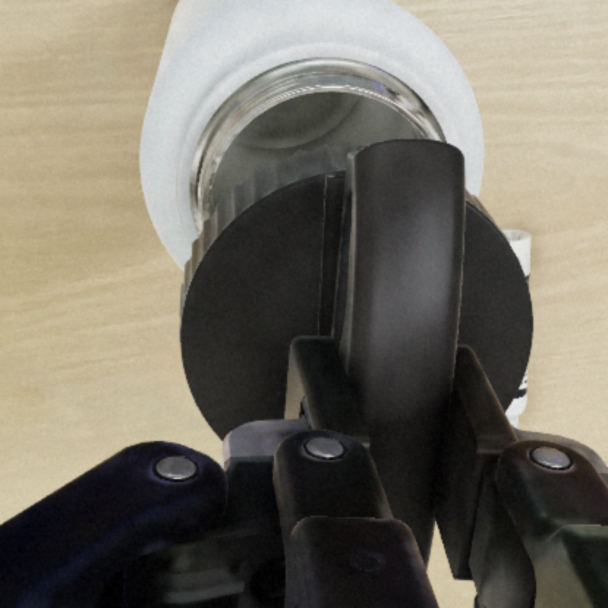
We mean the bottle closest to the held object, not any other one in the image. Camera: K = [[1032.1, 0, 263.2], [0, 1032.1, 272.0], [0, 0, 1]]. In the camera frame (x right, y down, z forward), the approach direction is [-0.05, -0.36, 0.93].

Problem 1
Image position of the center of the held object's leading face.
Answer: (345, 302)

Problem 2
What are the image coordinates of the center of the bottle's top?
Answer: (327, 209)

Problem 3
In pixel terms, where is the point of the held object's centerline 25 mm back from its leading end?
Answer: (360, 351)

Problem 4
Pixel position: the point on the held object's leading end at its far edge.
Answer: (392, 440)

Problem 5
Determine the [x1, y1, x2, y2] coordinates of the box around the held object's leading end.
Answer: [180, 142, 509, 447]

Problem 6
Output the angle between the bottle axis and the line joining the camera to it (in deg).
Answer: 19

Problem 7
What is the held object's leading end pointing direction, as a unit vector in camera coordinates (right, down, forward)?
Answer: [-0.04, -0.34, 0.94]

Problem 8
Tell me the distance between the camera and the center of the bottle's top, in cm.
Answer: 23.6 cm

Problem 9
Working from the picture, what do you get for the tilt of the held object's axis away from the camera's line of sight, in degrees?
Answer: 22

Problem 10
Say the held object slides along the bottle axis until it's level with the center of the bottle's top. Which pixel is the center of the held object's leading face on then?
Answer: (332, 260)

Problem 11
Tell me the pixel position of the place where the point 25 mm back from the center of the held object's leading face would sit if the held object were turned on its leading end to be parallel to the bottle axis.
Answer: (362, 354)

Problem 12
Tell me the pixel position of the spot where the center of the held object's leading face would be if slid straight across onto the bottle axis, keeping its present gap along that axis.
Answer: (341, 246)

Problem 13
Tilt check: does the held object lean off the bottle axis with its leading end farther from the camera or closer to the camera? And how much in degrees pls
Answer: 1 degree farther

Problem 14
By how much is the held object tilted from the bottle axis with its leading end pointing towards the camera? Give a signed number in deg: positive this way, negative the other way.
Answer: -1

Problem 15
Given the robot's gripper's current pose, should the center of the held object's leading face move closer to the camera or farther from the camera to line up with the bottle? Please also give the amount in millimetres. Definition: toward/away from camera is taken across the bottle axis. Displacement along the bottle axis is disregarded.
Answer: 12.2 mm closer

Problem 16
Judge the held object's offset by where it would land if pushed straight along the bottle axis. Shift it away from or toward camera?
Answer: Toward
